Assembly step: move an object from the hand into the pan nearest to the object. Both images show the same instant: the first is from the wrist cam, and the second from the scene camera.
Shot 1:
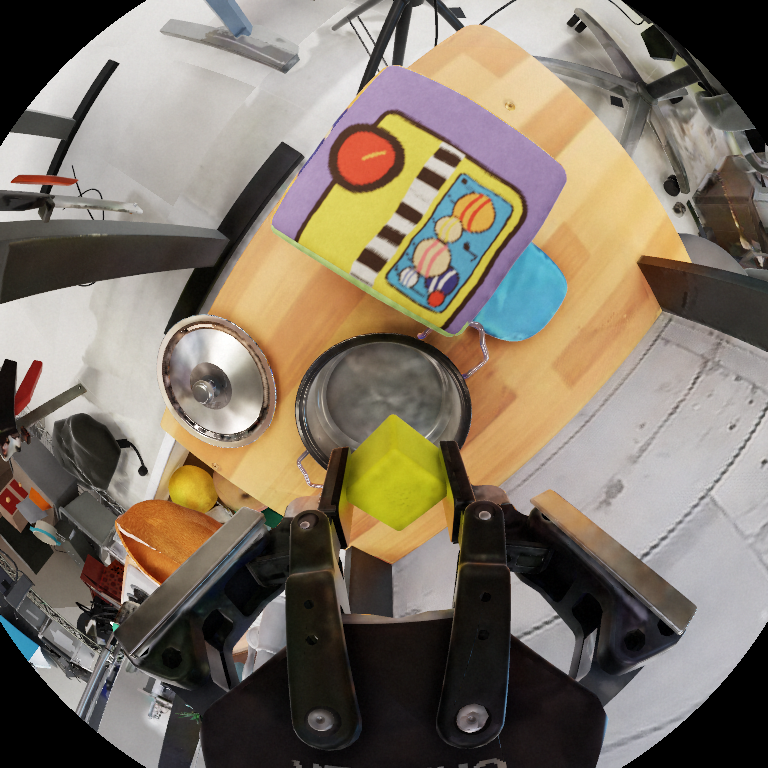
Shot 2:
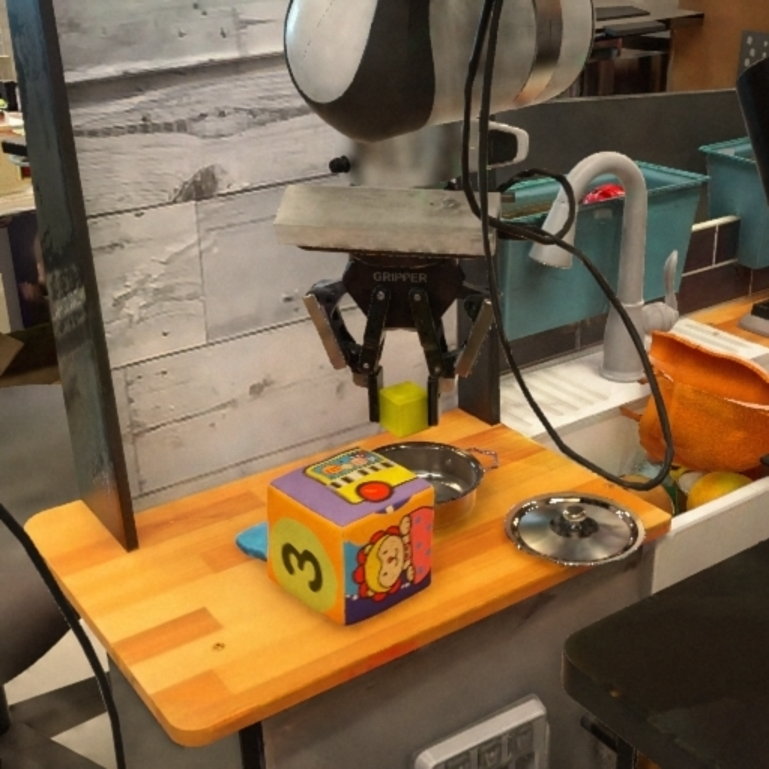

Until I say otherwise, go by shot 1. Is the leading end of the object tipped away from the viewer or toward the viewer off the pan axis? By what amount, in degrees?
1 degree away

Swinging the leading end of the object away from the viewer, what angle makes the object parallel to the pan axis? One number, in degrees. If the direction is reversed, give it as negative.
-1

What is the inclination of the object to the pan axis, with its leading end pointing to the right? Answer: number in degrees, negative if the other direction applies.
0

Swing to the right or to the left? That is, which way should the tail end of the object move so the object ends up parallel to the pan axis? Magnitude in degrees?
0 degrees

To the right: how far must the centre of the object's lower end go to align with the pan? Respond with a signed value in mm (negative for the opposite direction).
-6.0

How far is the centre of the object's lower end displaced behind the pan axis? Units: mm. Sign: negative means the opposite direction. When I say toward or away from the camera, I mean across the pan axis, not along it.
-6.5
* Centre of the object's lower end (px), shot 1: (395, 452)
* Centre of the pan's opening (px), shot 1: (382, 421)
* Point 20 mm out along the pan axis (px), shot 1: (382, 441)
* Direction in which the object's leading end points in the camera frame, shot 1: [0.01, -0.36, 0.93]
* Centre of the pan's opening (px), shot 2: (416, 471)
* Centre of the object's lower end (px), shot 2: (405, 427)
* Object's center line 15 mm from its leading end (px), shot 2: (404, 408)
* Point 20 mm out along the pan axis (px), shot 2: (416, 447)
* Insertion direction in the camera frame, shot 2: [0.03, 0.91, 0.40]
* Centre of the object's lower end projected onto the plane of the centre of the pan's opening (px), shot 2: (406, 474)
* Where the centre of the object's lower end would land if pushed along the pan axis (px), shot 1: (393, 411)

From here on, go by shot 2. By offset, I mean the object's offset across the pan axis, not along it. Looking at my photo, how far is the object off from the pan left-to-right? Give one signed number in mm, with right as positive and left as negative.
-7.5 mm

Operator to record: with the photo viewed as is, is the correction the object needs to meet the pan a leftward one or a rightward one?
Rightward
